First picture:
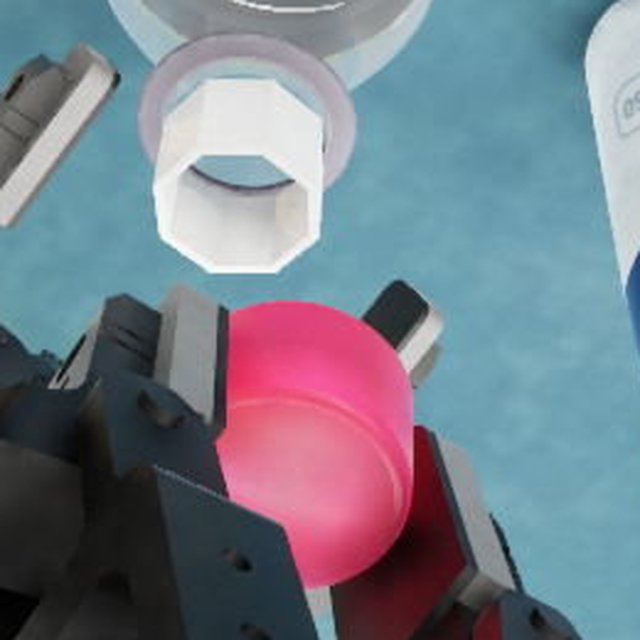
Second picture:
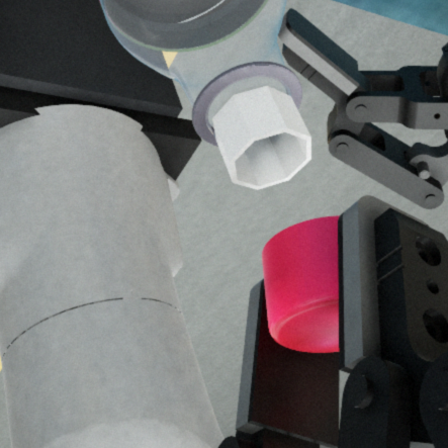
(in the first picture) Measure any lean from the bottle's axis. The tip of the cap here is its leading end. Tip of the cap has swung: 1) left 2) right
2

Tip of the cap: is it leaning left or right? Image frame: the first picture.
Right.

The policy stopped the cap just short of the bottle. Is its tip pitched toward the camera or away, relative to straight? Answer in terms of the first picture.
Its tip is pitched away from the camera.

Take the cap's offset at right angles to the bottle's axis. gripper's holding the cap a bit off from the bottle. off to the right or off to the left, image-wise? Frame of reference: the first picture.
to the right
